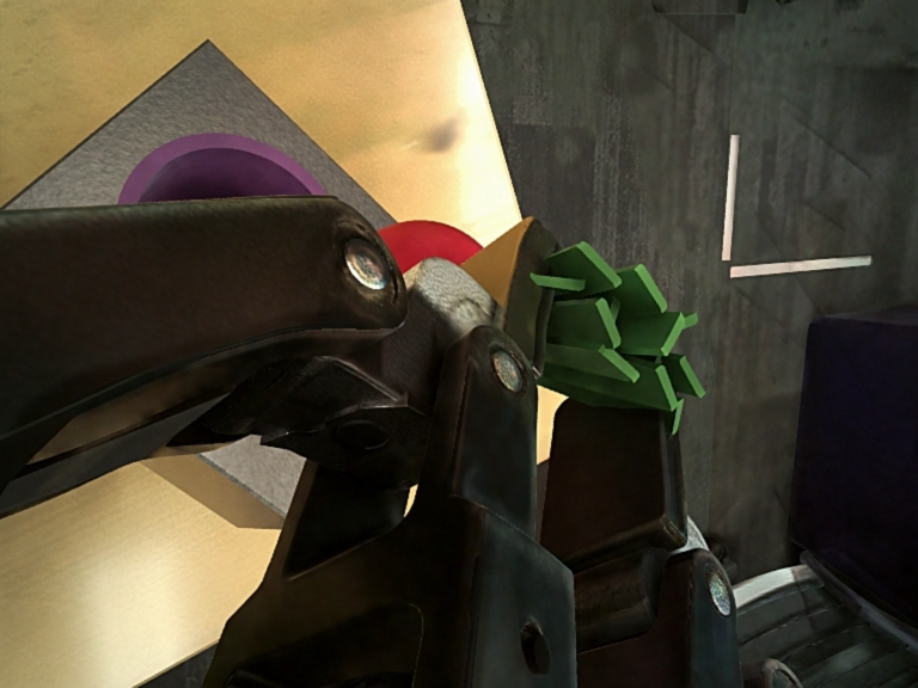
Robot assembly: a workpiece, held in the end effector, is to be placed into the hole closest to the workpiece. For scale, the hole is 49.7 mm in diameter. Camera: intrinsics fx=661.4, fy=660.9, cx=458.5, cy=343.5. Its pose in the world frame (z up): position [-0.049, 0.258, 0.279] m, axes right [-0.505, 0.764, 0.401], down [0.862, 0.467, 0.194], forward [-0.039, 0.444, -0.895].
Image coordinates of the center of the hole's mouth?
(244, 242)

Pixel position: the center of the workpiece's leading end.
(424, 323)

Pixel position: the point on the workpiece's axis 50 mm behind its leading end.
(548, 327)

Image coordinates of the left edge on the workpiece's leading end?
(325, 305)

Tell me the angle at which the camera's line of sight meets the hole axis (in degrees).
27 deg

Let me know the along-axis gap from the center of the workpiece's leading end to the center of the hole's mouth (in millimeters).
26.5 mm

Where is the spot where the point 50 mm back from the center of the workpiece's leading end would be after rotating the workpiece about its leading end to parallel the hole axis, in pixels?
(575, 260)

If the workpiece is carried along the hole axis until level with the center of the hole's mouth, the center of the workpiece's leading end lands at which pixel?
(370, 346)

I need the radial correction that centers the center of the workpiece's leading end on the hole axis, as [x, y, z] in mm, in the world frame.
[-6.8, -41.1, -3.3]

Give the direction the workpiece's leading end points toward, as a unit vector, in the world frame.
[0.17, 0.01, -0.99]

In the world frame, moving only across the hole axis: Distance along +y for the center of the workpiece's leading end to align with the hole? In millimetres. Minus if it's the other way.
-41.1

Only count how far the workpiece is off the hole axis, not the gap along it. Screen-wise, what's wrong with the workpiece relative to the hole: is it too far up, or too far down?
It's too far down on the screen.

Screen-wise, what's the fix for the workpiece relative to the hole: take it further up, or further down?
Take it further up on the screen.

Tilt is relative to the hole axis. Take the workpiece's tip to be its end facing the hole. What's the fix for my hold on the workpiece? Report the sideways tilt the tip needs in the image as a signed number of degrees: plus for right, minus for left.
-6°

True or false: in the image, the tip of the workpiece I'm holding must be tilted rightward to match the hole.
False

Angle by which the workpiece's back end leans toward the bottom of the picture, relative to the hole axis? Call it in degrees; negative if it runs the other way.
15

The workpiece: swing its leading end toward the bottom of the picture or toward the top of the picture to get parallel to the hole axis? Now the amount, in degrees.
Down, 15 deg

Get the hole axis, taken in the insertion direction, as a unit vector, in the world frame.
[0.44, 0.00, -0.90]
